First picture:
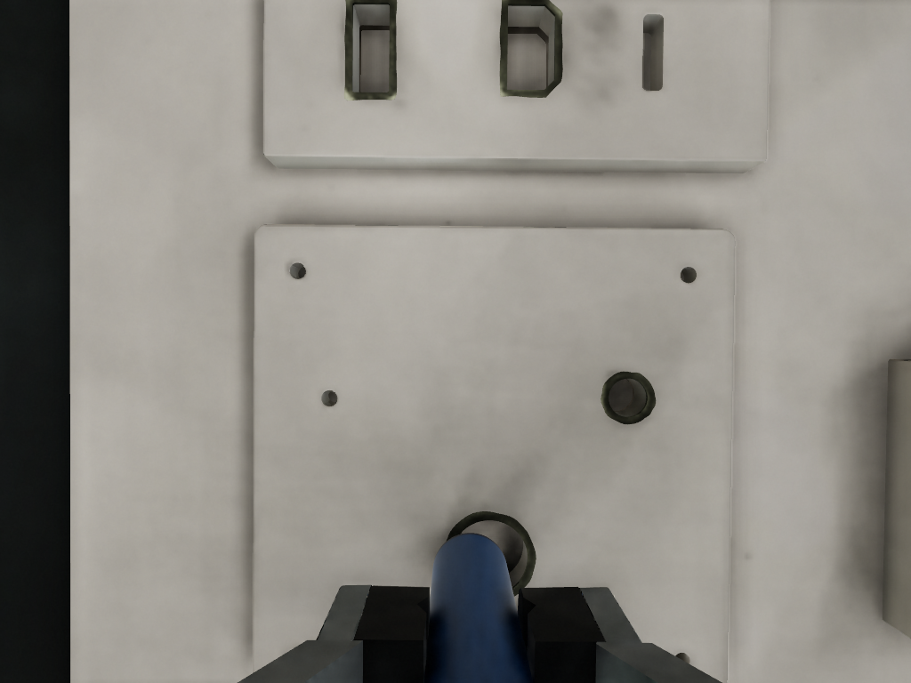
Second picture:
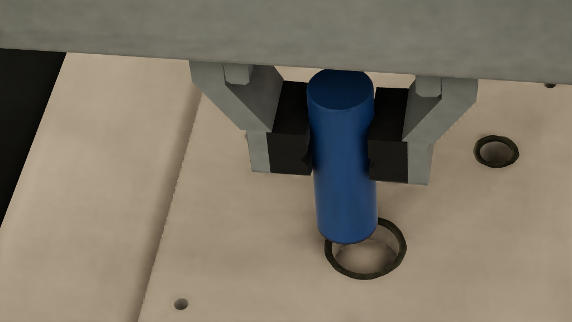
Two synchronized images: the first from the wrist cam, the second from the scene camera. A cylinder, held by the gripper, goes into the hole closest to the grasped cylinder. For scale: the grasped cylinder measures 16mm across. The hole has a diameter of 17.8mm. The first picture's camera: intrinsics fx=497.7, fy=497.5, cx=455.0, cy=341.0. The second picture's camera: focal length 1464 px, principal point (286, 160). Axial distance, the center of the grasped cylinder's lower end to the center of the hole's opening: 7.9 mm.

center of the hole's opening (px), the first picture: (489, 558)
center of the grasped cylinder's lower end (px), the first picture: (469, 568)
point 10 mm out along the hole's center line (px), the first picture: (492, 579)
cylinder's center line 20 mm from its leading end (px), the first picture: (473, 621)
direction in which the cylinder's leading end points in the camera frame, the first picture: [0.00, -0.01, 1.00]
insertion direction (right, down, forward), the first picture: [0.00, -0.01, 1.00]
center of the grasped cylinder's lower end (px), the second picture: (347, 222)
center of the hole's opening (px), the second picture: (365, 247)
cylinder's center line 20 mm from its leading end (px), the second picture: (344, 170)
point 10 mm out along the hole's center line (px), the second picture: (364, 222)
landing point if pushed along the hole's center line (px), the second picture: (348, 241)
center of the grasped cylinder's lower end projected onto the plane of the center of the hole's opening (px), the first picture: (468, 552)
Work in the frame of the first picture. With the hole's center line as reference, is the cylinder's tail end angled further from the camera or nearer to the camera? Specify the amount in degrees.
1° nearer
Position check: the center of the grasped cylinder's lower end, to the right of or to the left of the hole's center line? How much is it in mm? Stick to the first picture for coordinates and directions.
5 mm left
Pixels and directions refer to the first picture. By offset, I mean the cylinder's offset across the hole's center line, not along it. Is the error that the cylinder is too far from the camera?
No
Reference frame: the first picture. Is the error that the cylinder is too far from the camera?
No
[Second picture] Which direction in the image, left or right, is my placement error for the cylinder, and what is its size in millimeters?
Left, 4 mm
